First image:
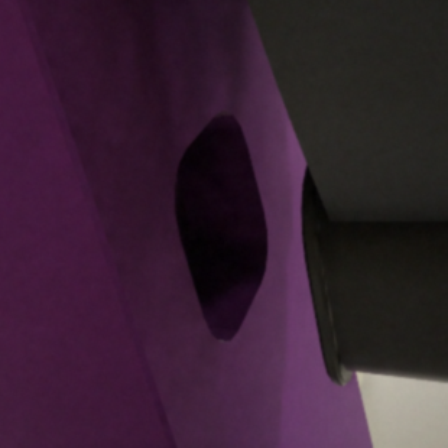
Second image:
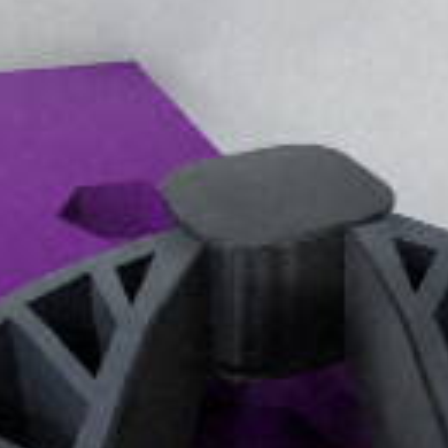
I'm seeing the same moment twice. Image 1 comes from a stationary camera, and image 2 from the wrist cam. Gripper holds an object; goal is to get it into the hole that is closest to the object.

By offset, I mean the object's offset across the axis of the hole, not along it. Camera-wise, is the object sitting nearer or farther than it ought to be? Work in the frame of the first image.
nearer
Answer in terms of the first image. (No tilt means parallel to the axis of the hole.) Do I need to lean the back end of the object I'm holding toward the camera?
Yes.
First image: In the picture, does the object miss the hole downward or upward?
It misses downward in the picture.
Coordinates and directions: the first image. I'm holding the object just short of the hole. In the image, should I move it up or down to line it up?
up
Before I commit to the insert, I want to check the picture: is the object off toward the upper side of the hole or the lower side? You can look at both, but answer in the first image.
It's off toward the lower side in the picture.
